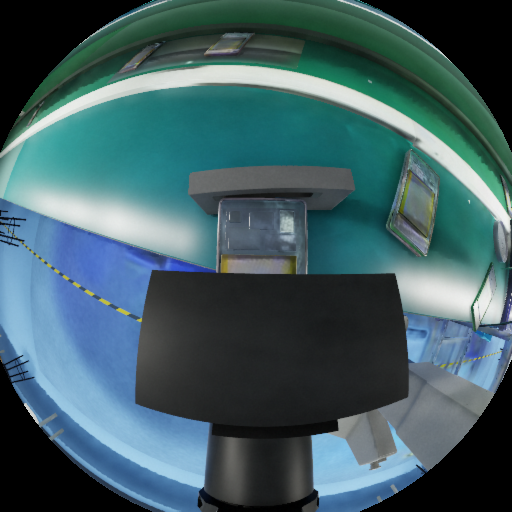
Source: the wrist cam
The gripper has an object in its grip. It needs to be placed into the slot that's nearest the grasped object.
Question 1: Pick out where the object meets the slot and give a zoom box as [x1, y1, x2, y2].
[190, 150, 350, 310]
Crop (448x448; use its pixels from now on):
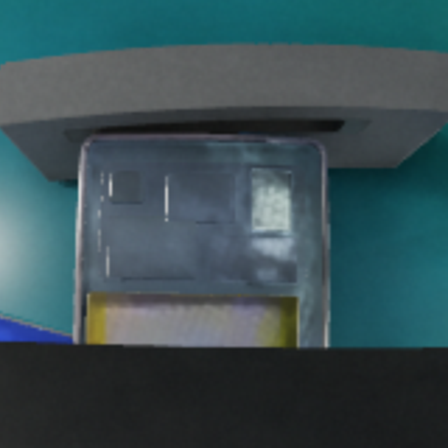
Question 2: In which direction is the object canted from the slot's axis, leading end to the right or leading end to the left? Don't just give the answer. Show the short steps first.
Leading end at [205, 136]
50 mm back along its center line: [202, 288]
If it were straight, that would be at [213, 288]
The difference has a component of 11.7 px to the left
At about 3.19 px/mm, that's 11.7 / 3.19 = 3.7 mm
Its back end leans asin(3.7 / 50) = 4° that way, so its leading end points to the right
Final answer: right
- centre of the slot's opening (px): [219, 127]
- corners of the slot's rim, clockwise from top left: [90, 129], [346, 120], [338, 132], [96, 141]
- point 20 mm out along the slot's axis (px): [223, 185]
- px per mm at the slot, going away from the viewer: 1.1
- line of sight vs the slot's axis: 68°
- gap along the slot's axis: 2.9 mm
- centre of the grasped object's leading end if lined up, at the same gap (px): [220, 135]
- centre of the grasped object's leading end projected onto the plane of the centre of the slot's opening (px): [204, 128]
